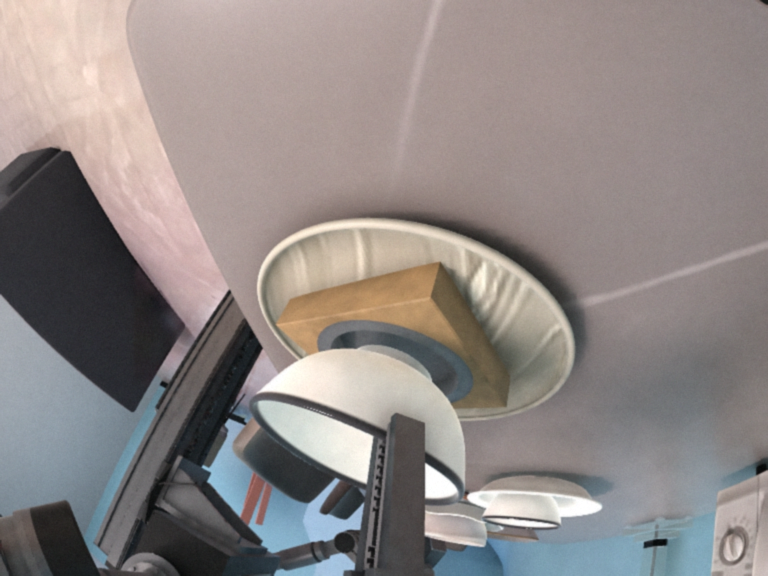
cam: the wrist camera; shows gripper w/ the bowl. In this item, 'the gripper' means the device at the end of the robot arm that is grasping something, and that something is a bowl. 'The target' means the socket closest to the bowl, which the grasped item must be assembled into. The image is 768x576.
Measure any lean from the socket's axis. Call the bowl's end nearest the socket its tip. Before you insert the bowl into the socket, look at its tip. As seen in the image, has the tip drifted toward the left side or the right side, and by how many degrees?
The right side, 5.0 degrees
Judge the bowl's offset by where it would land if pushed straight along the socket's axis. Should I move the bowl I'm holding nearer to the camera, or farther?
I should move it farther.
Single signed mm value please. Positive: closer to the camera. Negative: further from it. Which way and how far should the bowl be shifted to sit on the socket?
-11
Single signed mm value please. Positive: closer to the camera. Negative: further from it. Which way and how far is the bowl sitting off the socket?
11
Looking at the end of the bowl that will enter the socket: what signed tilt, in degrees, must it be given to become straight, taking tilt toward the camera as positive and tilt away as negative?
3.2°
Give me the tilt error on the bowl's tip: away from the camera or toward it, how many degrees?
Away from the camera, 3.2°
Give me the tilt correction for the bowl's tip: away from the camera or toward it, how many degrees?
Toward the camera, 3.2°
